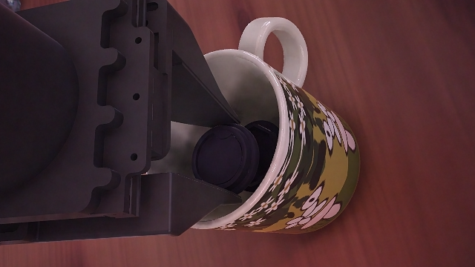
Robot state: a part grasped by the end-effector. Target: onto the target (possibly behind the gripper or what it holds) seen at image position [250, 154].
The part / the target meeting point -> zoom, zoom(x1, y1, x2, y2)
zoom(170, 90, 310, 230)
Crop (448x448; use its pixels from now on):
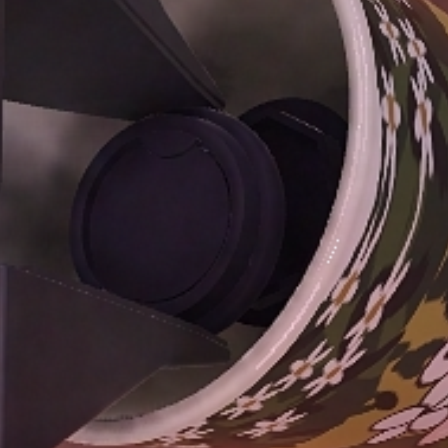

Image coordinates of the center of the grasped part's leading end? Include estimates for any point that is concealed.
(180,227)

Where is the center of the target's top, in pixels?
(255,205)

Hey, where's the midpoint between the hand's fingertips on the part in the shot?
(189,238)

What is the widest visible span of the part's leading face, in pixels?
244 px

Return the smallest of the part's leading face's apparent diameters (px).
197 px

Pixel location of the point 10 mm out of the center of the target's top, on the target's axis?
(214,191)

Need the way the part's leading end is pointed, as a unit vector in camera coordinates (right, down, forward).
[0.53, 0.24, 0.81]

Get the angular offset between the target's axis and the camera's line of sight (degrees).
39.3°

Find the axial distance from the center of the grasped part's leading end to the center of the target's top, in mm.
10 mm

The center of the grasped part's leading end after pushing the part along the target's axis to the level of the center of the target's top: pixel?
(222,239)

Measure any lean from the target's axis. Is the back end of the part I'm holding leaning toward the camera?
Yes.

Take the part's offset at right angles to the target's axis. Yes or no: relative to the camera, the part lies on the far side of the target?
Yes
